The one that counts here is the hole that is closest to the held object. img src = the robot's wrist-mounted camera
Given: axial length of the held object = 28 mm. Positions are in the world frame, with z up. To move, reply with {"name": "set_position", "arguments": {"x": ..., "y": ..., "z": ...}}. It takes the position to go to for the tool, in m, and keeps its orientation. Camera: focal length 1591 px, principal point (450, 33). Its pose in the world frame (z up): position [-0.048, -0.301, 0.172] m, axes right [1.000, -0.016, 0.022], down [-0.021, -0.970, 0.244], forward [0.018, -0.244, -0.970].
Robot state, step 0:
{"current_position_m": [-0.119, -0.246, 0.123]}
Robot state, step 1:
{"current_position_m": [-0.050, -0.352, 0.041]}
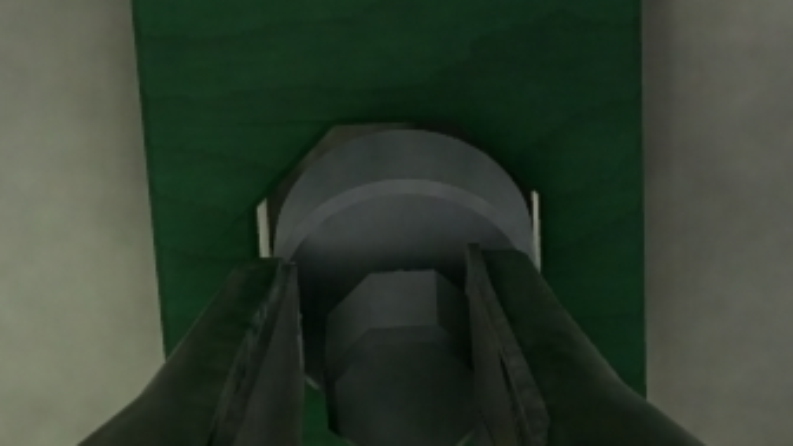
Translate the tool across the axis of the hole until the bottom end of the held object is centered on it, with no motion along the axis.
{"name": "set_position", "arguments": {"x": -0.051, "y": -0.355, "z": 0.041}}

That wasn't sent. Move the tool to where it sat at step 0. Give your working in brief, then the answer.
Now at [-0.050, -0.352, 0.041]
Move by [-0.069, 0.106, 0.082]
x: -0.050 - 0.069 = -0.119
y: -0.352 + 0.106 = -0.246
z: 0.041 + 0.082 = 0.123
=> {"name": "set_position", "arguments": {"x": -0.119, "y": -0.246, "z": 0.123}}

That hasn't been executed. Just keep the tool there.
{"name": "set_position", "arguments": {"x": -0.050, "y": -0.352, "z": 0.041}}
